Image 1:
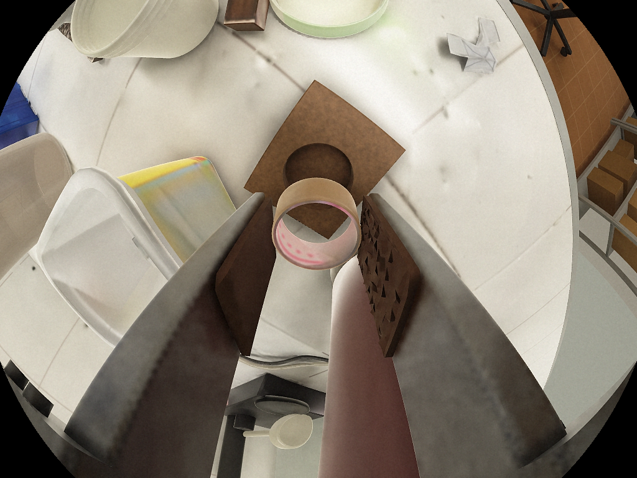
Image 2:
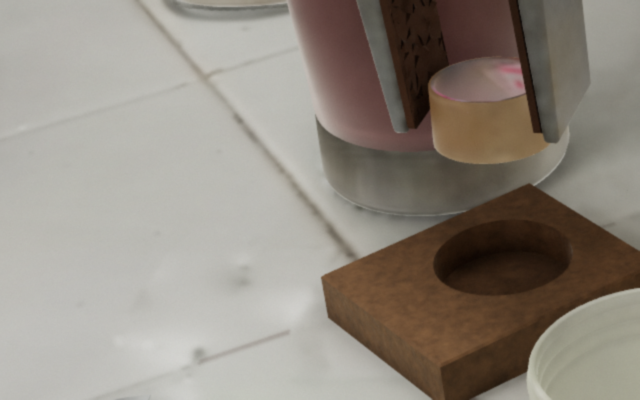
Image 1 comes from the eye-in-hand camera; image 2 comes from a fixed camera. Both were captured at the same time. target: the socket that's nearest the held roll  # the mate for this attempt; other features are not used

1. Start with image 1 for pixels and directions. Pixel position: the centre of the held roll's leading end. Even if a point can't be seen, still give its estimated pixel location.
x=316, y=214
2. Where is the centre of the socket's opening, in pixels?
x=317, y=178
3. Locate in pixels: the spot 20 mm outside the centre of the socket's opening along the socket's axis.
x=317, y=192
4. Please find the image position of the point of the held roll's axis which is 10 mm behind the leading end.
x=316, y=229
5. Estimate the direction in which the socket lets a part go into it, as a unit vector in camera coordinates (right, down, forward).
[0.01, -0.54, 0.84]
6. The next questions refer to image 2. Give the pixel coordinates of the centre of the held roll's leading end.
x=495, y=137
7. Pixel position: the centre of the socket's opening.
x=504, y=256
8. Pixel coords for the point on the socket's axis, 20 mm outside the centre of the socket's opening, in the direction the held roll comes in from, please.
x=495, y=190
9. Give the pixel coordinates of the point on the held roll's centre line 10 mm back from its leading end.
x=492, y=101
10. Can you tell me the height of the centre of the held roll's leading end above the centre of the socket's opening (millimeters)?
33.4
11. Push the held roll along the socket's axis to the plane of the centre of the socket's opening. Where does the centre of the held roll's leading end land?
x=510, y=248
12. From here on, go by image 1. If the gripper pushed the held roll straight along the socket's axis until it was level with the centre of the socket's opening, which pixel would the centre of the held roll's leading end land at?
x=317, y=186
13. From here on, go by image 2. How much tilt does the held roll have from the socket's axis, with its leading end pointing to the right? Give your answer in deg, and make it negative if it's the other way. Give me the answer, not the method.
-1
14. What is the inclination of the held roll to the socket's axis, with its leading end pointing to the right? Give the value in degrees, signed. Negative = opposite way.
-1
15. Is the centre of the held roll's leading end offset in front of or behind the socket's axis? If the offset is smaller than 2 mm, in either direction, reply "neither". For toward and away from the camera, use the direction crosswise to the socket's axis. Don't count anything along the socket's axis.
behind
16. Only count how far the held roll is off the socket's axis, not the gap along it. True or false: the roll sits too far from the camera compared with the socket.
True
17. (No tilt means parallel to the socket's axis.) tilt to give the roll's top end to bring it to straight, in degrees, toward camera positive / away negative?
+4°
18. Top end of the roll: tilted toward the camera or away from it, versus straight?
Away
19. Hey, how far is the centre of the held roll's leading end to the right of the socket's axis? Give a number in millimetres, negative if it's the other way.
2.0
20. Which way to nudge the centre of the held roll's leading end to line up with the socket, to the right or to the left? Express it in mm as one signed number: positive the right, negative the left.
-2.0
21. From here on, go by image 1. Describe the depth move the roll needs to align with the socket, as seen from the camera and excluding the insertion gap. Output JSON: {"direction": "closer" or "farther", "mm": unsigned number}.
{"direction": "closer", "mm": 4.3}
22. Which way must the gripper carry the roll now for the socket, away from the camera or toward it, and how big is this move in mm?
Toward the camera, 4.3 mm.
